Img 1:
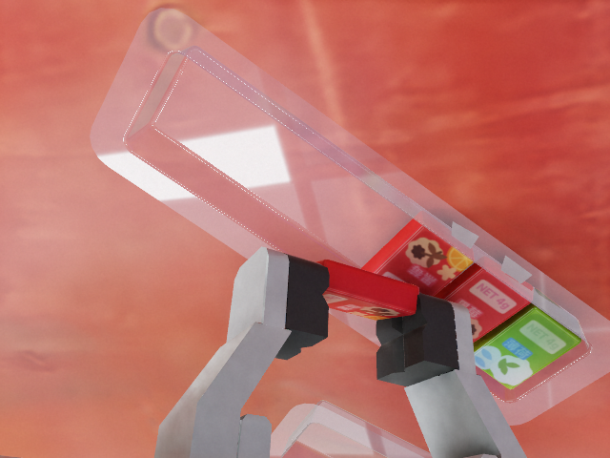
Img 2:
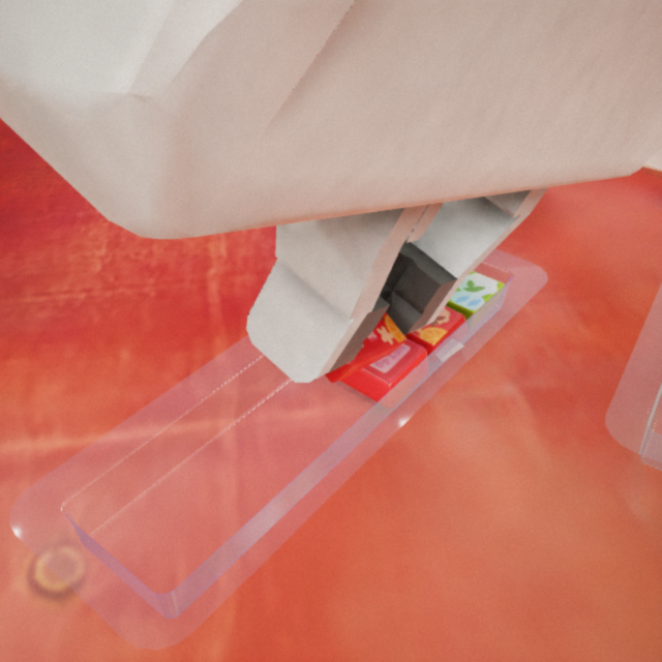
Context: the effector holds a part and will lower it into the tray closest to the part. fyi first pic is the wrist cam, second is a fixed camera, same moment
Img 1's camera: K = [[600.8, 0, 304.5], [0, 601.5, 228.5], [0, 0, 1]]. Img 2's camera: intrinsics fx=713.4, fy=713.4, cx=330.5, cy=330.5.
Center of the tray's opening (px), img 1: (361, 248)
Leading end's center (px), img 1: (355, 277)
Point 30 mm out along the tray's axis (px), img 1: (342, 333)
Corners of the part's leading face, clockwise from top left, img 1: (290, 268), (325, 256), (421, 285), (380, 294)
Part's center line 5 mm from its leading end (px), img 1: (352, 298)
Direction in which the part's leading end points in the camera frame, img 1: [0.16, -0.94, 0.31]
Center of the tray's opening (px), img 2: (329, 369)
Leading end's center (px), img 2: (338, 339)
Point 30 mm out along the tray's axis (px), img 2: (331, 256)
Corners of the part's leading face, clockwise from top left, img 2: (281, 320), (345, 299), (388, 356), (330, 386)
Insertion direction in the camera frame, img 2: [-0.01, 0.78, 0.63]
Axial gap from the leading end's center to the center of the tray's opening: 9.0 mm
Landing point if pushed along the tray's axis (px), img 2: (337, 370)
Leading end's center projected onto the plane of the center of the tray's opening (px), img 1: (360, 254)
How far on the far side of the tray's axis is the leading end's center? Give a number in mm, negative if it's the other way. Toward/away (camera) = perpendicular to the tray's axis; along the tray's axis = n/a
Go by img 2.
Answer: -0.4
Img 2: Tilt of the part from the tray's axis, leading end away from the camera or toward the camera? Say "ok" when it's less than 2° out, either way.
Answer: Away
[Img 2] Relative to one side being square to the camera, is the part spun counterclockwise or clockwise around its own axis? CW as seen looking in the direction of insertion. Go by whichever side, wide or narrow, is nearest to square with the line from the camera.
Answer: Clockwise
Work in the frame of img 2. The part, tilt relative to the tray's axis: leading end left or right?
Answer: Left
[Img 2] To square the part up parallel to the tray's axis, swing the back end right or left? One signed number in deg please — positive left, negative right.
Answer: 37
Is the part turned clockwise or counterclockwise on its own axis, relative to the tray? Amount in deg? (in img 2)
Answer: Clockwise, 1°
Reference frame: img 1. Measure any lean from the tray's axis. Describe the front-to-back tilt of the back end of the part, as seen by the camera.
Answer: Leaning away from the camera
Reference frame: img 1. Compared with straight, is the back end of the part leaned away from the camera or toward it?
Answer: Away from the camera
